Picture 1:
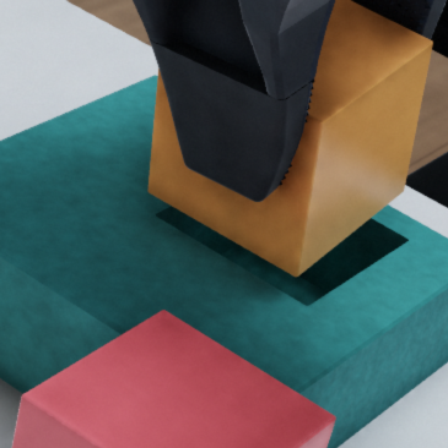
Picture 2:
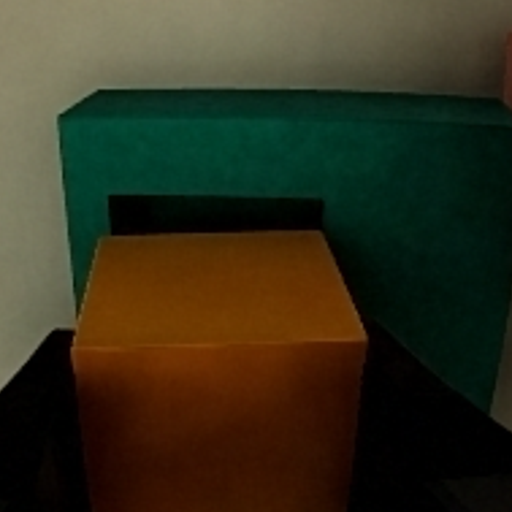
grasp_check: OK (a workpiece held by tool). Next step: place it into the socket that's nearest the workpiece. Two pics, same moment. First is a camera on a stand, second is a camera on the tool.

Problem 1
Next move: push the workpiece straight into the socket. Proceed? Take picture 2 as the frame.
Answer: No. Tilt the workpiece's rear end 9° left, pivoting on its leading end. Move the workpiece 1.3 mm left and 3.6 mm to the near side. Then push it straight in.
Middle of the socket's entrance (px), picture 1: [284, 227]
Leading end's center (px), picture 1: [277, 192]
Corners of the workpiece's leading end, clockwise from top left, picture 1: [146, 192], [260, 114], [404, 192], [295, 280]
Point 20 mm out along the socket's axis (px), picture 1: [305, 150]
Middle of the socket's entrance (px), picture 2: [216, 295]
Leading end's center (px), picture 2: [213, 329]
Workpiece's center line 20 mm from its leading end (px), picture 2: [216, 387]
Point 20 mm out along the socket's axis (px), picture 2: [201, 345]
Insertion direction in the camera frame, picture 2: [0.17, -0.43, 0.89]
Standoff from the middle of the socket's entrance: 7.2 mm
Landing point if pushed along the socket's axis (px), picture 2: [218, 312]
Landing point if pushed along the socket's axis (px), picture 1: [269, 220]
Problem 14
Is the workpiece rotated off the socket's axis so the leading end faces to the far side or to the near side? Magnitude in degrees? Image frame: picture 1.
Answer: Far side, 8°
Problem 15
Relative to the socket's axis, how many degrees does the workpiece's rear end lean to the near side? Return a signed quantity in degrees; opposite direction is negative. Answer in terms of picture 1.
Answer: 8
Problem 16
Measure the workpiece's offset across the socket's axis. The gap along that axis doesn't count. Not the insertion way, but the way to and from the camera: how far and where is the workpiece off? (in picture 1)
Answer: 1.5 mm too far from the camera
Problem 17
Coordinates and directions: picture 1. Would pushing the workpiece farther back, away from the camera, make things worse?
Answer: Yes
